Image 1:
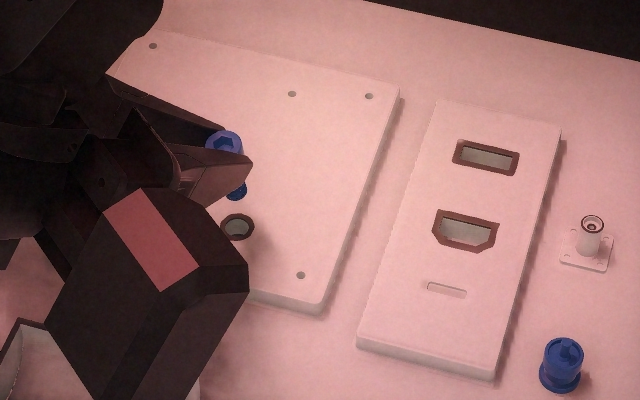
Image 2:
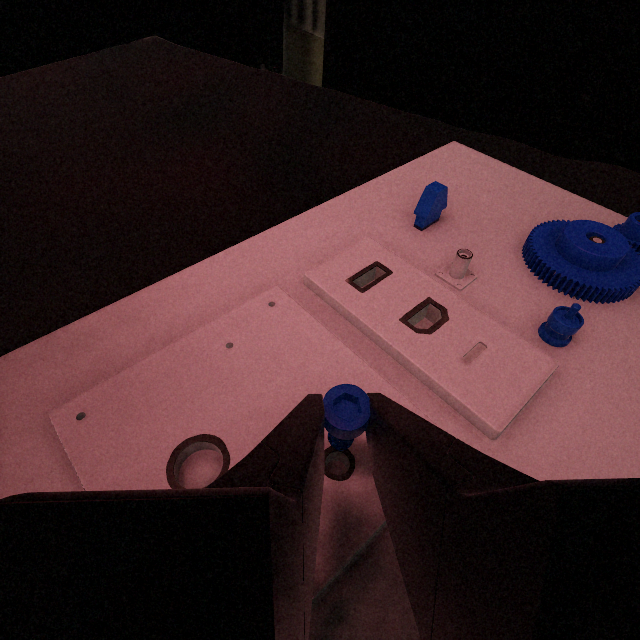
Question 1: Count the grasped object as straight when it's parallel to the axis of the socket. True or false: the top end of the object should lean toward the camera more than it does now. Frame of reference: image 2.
False

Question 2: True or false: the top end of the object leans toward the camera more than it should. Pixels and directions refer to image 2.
True
